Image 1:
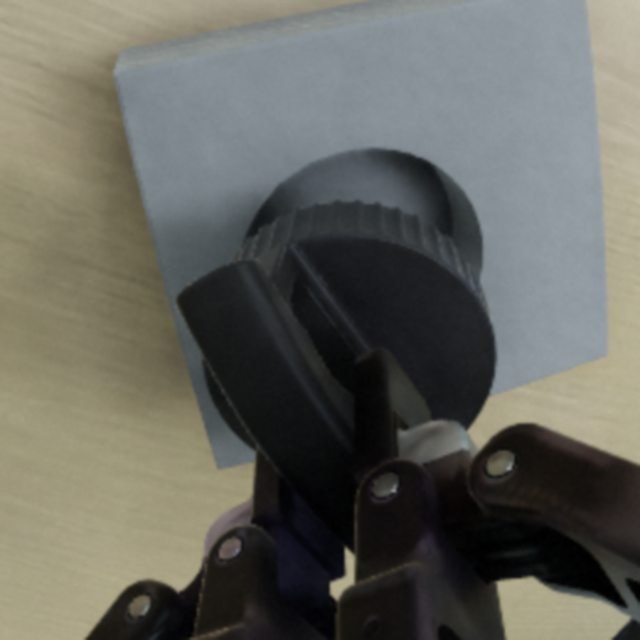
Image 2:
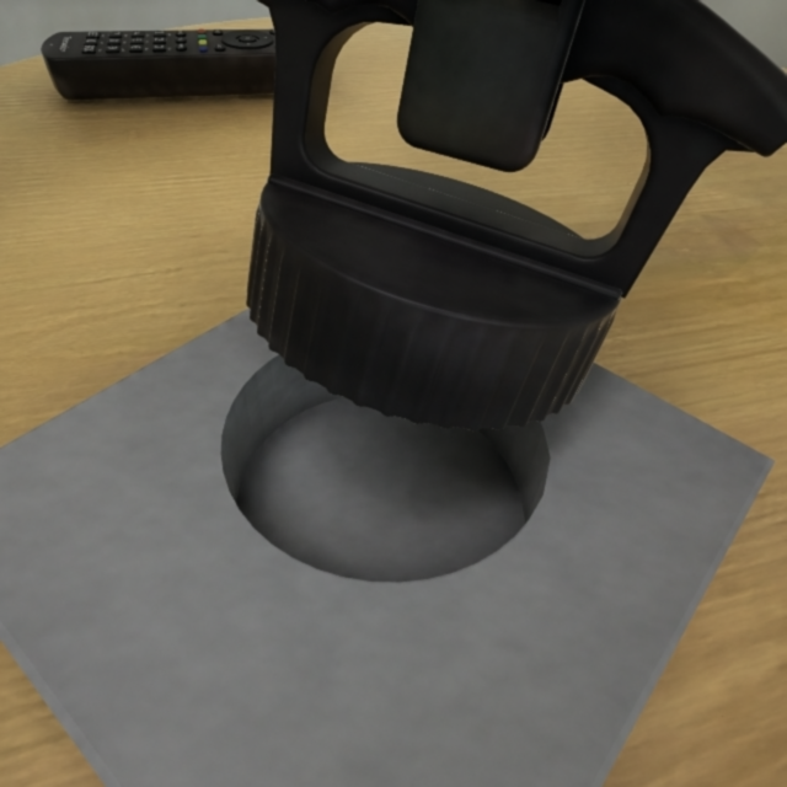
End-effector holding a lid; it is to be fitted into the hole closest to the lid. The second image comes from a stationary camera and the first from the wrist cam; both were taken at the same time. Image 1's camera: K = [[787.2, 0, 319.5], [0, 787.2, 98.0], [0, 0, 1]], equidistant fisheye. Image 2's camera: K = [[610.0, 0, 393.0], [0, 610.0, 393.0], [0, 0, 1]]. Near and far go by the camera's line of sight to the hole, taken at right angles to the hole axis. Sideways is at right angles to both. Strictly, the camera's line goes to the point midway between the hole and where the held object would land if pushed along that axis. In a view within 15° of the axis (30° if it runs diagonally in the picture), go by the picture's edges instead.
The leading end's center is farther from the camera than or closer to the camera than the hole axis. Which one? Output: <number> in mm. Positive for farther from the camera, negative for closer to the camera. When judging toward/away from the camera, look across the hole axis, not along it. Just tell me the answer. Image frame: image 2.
10.2
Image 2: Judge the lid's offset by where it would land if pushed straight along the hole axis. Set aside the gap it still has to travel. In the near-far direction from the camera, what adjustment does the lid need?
Move it nearer the camera.
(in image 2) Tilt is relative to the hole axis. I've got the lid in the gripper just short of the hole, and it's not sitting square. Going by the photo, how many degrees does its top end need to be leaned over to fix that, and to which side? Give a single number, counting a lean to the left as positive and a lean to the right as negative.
9°
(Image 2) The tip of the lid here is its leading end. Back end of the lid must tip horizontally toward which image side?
Left
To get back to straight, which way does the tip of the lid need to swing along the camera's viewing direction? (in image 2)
Away from the camera
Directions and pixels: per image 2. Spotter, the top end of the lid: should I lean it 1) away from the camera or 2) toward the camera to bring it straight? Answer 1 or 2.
2
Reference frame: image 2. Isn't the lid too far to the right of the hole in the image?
Yes
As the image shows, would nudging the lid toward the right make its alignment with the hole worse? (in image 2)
Yes
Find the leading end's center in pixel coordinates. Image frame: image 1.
(349, 326)
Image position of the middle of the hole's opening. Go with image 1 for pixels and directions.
(364, 271)
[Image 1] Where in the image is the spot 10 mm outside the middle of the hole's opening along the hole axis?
(374, 285)
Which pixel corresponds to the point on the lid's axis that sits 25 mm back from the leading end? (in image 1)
(349, 380)
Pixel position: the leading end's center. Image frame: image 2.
(418, 321)
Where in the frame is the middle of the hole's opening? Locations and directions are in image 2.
(387, 432)
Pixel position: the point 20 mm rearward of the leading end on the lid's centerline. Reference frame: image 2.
(445, 229)
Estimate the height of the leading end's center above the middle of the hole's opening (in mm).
23.6
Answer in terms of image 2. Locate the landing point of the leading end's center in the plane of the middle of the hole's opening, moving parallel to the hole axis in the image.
(409, 400)
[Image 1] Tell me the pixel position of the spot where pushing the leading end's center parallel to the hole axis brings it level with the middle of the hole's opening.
(329, 288)
